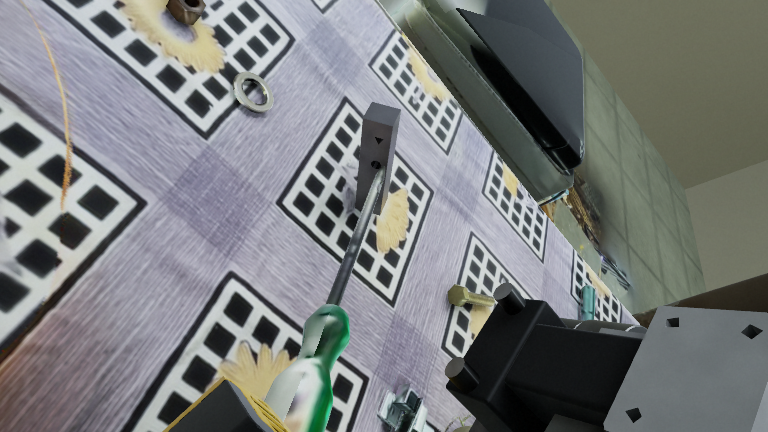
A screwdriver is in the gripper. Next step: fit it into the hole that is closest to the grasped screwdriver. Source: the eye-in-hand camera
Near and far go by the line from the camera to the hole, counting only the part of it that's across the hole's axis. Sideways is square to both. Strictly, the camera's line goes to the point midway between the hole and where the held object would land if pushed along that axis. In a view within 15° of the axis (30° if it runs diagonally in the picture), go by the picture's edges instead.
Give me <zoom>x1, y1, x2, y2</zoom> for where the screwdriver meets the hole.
<zoom>320, 130, 420, 230</zoom>
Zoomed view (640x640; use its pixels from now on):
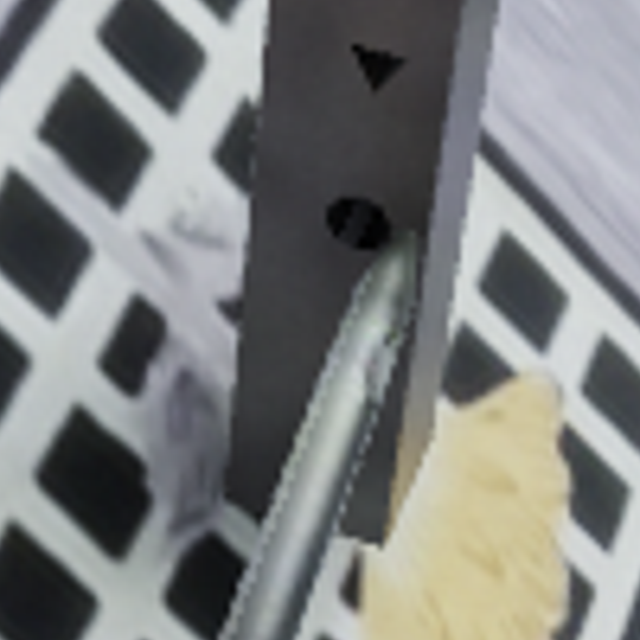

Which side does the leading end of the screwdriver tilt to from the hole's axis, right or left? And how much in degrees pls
1 degree left

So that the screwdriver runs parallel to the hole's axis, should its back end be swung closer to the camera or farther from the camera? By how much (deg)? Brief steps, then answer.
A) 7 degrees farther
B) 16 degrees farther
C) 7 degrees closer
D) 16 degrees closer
If it were straight, the screwdriver would be seen about 43° from end-on
It's seen about 27° from end-on
Its back end leans 43 - 27 = 16° closer to the camera, so its leading end points farther from the camera
=> B

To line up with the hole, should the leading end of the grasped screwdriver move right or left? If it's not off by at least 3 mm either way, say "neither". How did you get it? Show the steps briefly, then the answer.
Leading end at (406, 238), hole at (358, 223)
Gap along the axis ≈ 0.7 mm
Pushed straight in, it lands at (408, 234)
Its miss has a component of 50.0 px right
Scale that way ≈ 9.42 px/mm
Offset = 50.0 / 9.42 = 5.3 mm
=> Left

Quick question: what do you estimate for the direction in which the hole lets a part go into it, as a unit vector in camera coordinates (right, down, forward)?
[0.29, -0.68, 0.67]
